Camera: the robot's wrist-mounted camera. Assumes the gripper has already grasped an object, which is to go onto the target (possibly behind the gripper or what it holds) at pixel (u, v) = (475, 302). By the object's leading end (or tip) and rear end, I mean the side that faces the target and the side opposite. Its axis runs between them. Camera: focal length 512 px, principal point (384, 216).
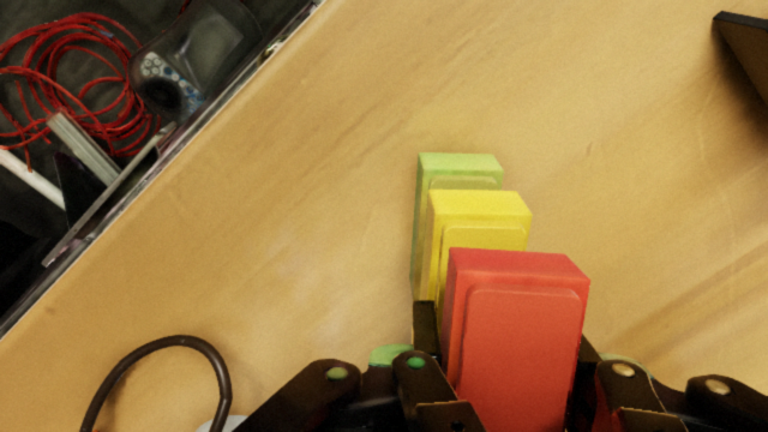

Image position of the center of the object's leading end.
(494, 354)

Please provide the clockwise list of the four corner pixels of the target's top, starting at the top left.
(443, 225), (529, 227), (502, 367), (429, 367)

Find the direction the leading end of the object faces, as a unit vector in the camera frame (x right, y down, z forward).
[0.03, -0.25, 0.97]

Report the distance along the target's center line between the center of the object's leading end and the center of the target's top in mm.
29.0 mm

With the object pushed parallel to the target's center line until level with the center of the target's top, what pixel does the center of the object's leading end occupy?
(475, 294)

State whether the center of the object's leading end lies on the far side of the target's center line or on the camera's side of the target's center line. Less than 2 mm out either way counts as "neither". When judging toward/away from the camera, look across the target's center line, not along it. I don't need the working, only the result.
camera's side

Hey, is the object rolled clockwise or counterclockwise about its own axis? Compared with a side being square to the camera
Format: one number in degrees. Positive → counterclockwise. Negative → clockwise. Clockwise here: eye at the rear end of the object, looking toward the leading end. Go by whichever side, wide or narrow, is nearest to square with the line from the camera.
-23

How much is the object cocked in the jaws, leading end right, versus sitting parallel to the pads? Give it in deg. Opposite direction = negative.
+1

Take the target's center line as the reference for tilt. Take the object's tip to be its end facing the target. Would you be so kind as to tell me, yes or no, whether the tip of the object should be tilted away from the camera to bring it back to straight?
No

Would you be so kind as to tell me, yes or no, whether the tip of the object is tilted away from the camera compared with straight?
Yes

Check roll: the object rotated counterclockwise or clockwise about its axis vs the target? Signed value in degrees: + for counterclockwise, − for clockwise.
-1

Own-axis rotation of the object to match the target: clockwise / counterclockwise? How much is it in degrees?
counterclockwise, 1°
